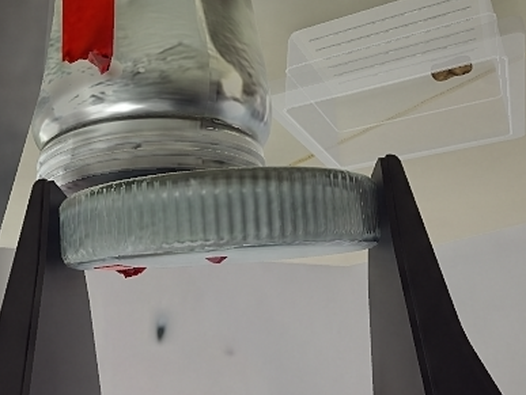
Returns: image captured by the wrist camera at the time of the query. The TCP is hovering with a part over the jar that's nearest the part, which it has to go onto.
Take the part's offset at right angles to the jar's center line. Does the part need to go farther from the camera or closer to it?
Farther from the camera, by 20 mm.
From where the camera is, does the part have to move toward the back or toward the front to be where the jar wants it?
back
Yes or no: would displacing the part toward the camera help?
No
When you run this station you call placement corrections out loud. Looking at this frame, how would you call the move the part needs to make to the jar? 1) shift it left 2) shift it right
1
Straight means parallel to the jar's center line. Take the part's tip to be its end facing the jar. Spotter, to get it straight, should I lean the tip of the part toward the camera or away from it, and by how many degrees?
Away from the camera, 7°
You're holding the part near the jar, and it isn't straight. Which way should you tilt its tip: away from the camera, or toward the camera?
away
